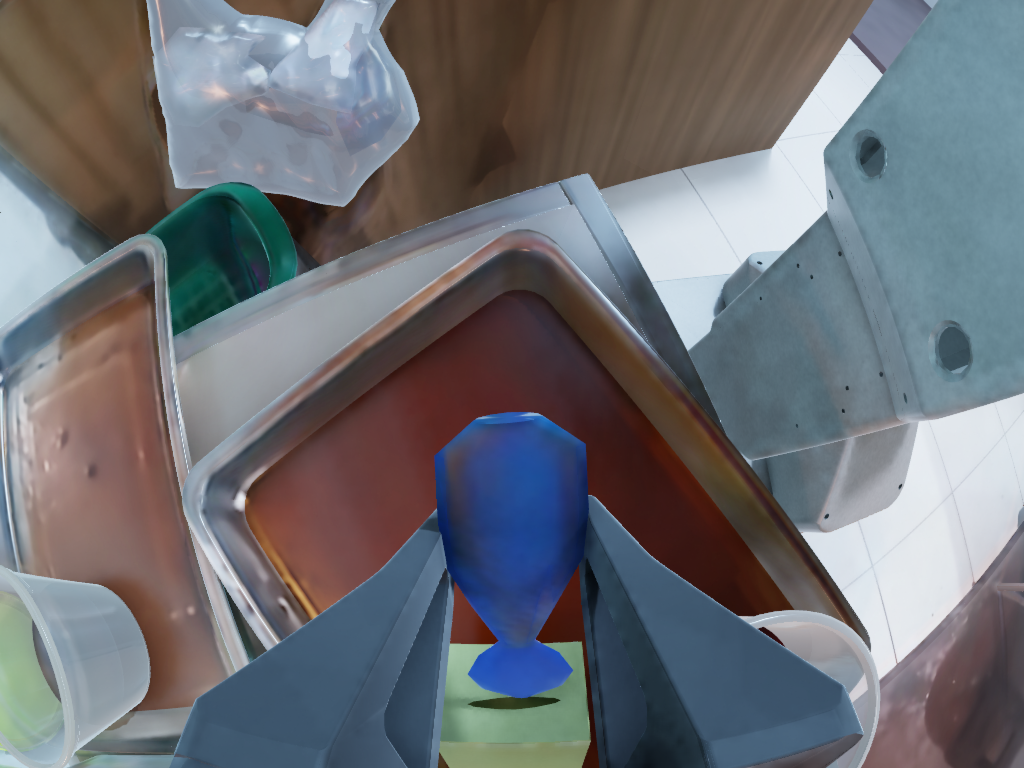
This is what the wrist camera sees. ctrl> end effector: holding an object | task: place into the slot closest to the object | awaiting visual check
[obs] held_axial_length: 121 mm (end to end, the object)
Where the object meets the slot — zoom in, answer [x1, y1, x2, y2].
[330, 390, 700, 760]
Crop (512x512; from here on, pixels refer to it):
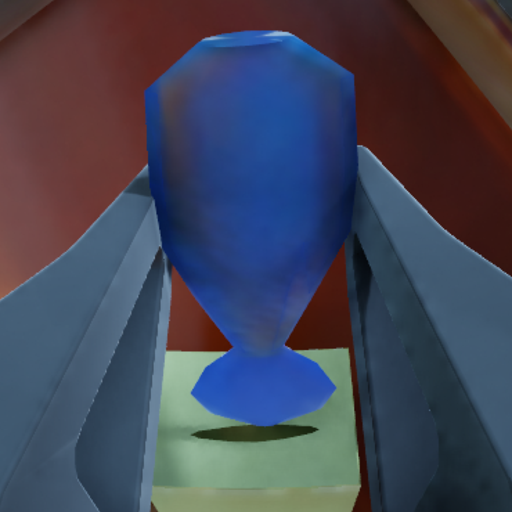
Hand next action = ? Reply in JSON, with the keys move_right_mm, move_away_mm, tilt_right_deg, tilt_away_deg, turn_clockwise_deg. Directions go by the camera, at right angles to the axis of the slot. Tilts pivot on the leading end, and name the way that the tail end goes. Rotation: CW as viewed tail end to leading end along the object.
{"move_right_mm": -3.0, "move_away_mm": 3.2, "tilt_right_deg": 0, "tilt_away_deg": 2, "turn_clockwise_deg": 0}
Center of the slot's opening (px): (254, 433)
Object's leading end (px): (265, 420)
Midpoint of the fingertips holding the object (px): (257, 180)
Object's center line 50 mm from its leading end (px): (261, 333)
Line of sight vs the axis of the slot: 21°
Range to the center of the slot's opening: 20.0 cm
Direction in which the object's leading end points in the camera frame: [0.03, 0.84, 0.54]
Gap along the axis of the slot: 16.7 mm
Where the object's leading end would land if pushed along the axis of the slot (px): (266, 442)
